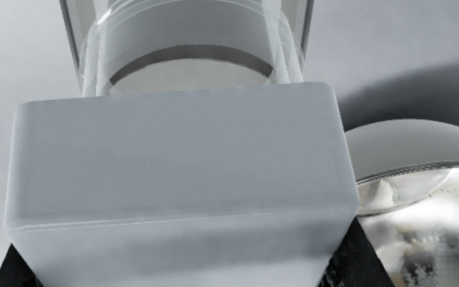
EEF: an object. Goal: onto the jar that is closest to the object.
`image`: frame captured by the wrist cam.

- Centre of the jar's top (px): (194,120)

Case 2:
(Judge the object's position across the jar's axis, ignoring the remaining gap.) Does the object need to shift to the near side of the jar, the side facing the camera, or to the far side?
near

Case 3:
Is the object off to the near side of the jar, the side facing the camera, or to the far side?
far
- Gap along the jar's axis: 11.7 mm
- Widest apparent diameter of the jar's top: 225 px
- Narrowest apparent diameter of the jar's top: 150 px
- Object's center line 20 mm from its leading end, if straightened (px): (183,247)
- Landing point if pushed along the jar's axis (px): (178,128)

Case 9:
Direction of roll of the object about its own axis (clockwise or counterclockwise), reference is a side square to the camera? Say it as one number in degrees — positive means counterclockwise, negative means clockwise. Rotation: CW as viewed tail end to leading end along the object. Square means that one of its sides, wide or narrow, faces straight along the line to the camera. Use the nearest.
0

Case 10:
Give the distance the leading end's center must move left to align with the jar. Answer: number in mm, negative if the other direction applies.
-3.9

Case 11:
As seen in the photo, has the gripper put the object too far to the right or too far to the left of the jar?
It has put it too far to the left.
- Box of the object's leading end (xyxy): [8, 79, 338, 229]
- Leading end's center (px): (180,168)

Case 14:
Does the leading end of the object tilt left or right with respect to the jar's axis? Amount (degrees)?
Left, 1°

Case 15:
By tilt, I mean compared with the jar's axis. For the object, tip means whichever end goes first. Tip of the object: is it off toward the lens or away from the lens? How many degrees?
Toward the lens, 10°

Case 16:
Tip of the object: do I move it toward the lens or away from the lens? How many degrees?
Away from the lens, 10°
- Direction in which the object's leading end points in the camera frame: [-0.08, -0.85, 0.52]
